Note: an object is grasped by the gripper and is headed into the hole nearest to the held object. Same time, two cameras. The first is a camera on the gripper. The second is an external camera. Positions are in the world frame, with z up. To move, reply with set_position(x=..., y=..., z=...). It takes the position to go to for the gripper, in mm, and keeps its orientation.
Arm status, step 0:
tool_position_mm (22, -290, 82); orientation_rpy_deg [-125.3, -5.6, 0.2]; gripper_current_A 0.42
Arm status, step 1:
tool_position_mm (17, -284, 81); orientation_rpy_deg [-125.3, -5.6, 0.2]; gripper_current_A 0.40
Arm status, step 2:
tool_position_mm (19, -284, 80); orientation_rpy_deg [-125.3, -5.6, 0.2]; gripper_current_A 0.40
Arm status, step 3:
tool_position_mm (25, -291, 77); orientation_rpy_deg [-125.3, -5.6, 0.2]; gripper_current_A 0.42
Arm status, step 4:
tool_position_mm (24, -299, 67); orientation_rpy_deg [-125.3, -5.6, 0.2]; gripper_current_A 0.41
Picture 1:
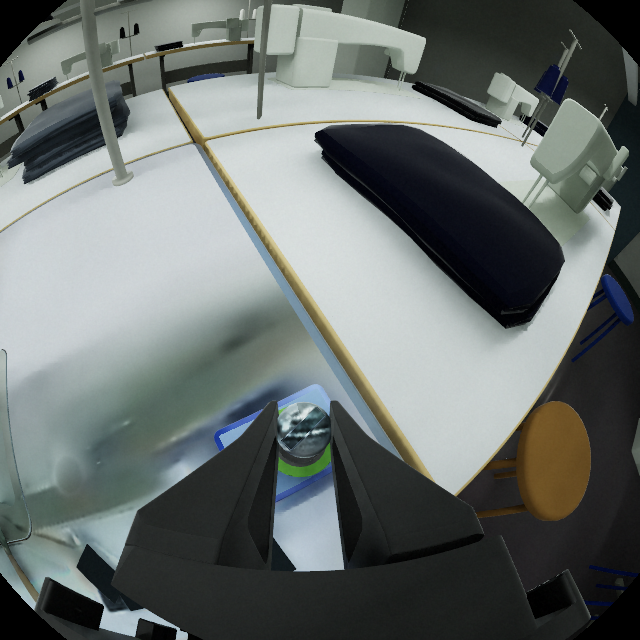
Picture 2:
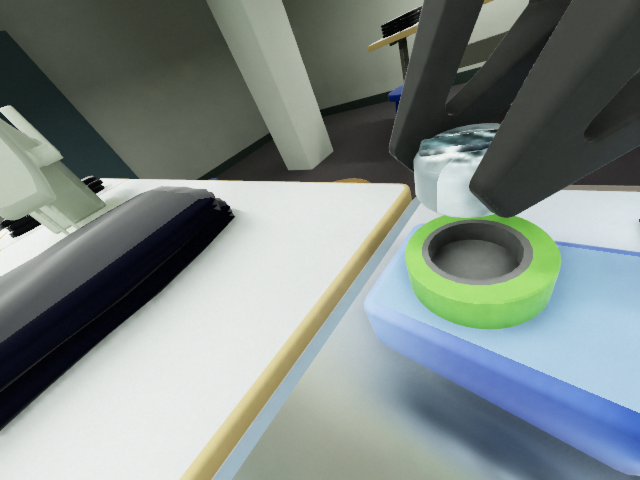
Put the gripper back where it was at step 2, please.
set_position(x=19, y=-284, z=80)
